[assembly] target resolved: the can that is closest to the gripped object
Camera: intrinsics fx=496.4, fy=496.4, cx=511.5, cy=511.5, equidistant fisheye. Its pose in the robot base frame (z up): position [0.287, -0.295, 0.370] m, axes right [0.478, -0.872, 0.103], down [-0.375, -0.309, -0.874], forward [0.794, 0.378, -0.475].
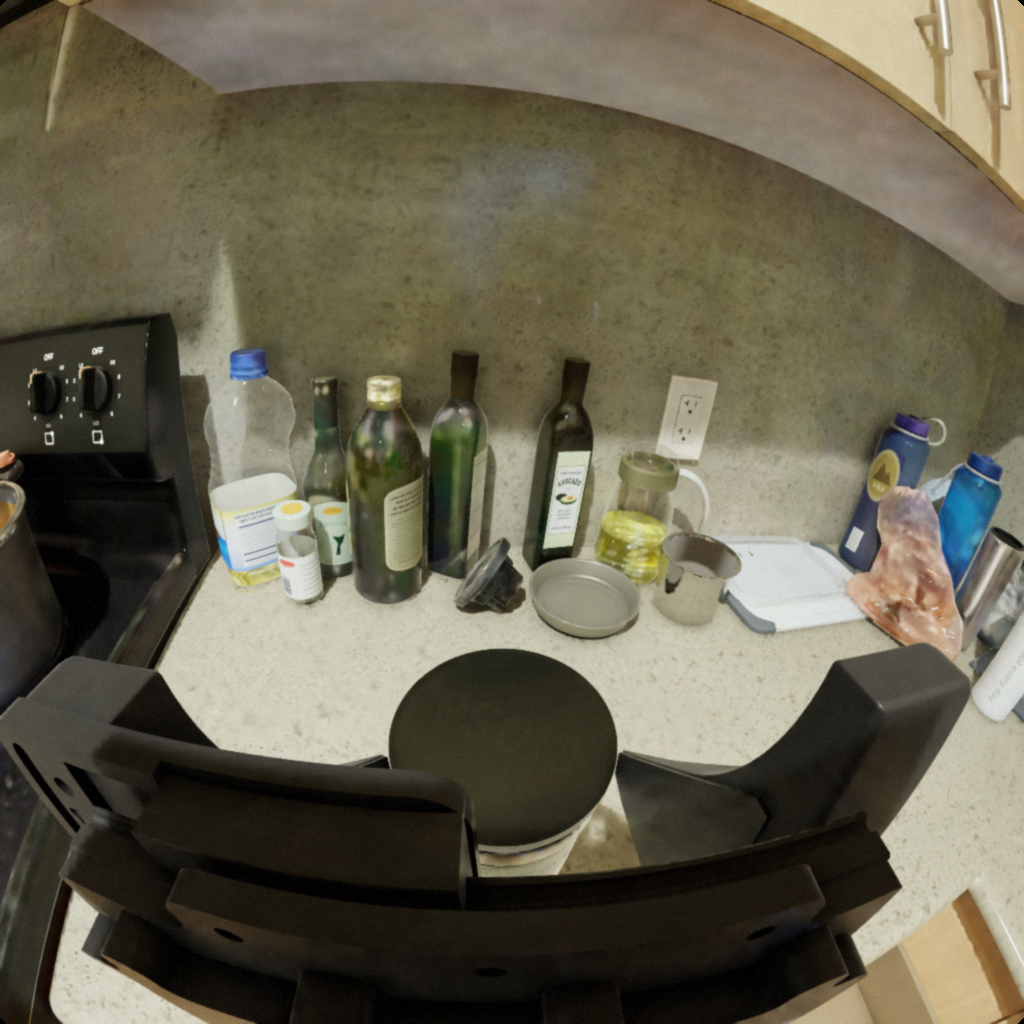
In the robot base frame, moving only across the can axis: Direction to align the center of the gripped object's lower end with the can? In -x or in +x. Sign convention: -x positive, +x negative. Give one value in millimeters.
1.5
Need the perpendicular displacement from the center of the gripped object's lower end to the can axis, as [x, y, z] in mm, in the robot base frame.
[-1.5, -0.5, 0.0]
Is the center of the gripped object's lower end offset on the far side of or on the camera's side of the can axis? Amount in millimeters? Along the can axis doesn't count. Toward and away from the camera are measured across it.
far side, 1.6 mm
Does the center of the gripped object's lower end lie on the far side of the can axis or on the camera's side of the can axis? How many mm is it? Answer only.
far side, 1.6 mm
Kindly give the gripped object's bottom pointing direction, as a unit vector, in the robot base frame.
[0.16, -0.01, -0.99]
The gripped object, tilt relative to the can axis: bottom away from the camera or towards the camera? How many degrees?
away, 8°
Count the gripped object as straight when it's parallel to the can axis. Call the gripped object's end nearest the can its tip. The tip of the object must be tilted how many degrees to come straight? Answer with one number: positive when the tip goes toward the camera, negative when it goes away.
+8°
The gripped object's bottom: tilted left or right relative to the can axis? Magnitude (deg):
right, 4°
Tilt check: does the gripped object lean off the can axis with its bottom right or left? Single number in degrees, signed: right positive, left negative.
4
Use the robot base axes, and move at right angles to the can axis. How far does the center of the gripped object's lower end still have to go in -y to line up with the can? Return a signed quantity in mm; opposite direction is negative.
0.5
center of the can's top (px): x=500, y=763
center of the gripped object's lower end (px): x=503, y=747
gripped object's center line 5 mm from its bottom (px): x=502, y=741
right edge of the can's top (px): x=602, y=775
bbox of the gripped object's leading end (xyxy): [392, 660, 613, 851]
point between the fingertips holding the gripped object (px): x=503, y=767
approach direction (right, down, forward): [-0.10, 0.87, 0.48]
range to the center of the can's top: 18.4 cm
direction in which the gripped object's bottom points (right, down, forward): [-0.01, 0.81, 0.59]
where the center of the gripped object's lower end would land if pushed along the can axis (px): x=500, y=759
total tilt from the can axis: 9°
